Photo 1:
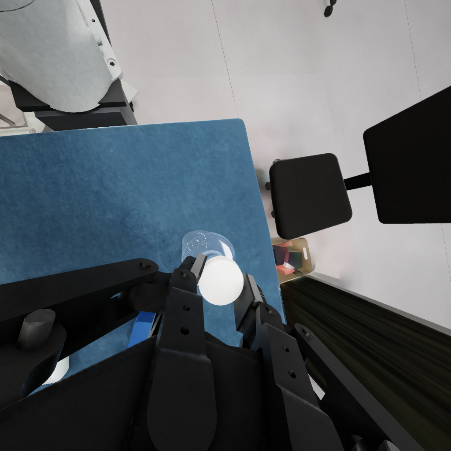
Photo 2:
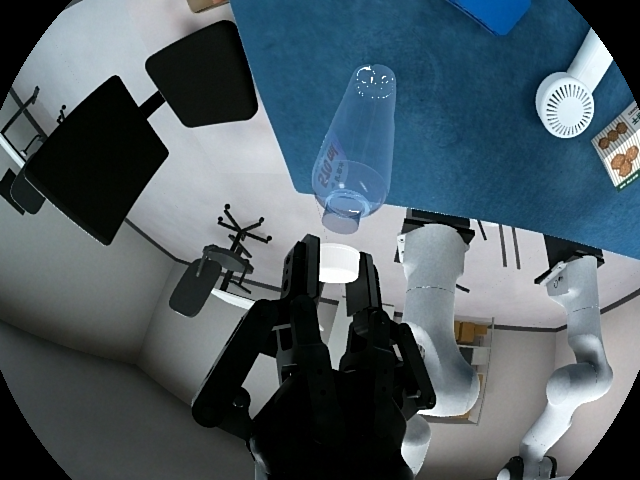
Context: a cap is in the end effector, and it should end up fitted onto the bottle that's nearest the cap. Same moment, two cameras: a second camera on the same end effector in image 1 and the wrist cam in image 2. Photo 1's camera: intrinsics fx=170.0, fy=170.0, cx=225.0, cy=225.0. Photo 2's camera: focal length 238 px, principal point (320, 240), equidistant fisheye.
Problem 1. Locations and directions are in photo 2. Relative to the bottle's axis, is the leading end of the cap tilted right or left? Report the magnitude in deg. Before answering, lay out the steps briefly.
Leading end at (334, 253)
10 mm back along its center line: (332, 269)
If it were straight, that would be at (330, 268)
The difference has a component of 2.8 px right
At about 1.66 px/mm, that's 2.8 / 1.66 = 1.7 mm
Its rear end leans asin(1.7 / 10) = 10° that way, so its leading end points left
Answer: 10° left
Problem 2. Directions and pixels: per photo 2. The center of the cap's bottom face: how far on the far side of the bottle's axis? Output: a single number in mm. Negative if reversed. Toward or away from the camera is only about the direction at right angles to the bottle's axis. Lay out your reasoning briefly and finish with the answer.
Photo 2: leading end at (334, 253), bottle at (346, 208)
Photo 1: leading end at (220, 277), bottle at (211, 266)
Let g be the gap along the axis, d the offset away from photo 2's camera, and s the offset to the right in photo 2
s ≈ -0.5 mm
In photo 2 it looks 28.9 mm out along the axis: 0.81 g + 0.59 d = 28.9
In photo 1 it looks 10.1 mm out along the axis: 0.29 g - 0.79 d - 0.55 s = 10.1
Solving: g = 35.3 mm, d = 0.5 mm
Answer: 0.5
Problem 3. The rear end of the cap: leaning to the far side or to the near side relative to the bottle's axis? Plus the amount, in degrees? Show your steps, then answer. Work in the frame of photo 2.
Leading end at (334, 253)
10 mm back along its center line: (332, 269)
If it were straight, that would be at (330, 268)
The difference has a component of 0.3 px to the far side
At about 0.59 px/mm, that's 0.3 / 0.59 = 0.5 mm
Its rear end leans asin(0.5 / 10) = 3° that way, so its leading end points to the near side
Answer: 3° to the far side
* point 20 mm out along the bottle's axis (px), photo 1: (215, 272)
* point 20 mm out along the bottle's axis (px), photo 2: (340, 232)
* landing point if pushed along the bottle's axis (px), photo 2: (346, 208)
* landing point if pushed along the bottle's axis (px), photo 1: (212, 266)
